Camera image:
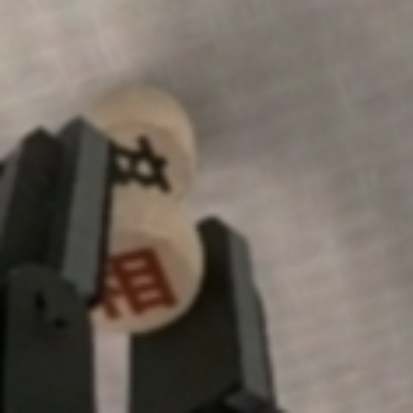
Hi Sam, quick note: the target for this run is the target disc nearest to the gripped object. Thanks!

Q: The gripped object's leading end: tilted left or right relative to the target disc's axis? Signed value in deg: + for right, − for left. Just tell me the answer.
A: -1

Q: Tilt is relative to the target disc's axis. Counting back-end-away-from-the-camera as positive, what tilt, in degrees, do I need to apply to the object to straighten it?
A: -10 degrees

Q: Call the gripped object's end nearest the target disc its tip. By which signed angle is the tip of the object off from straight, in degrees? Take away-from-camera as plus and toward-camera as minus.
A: -10°

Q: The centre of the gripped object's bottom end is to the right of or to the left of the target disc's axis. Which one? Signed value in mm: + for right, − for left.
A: -0.6

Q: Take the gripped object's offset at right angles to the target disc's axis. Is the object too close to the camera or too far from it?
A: Too close

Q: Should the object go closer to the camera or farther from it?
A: Farther
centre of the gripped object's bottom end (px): [124, 238]
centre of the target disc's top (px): [133, 172]
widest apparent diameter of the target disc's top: 119 px
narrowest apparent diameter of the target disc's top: 104 px
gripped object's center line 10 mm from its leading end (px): [122, 281]
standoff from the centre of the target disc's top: 31.6 mm
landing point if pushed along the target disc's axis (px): [132, 152]
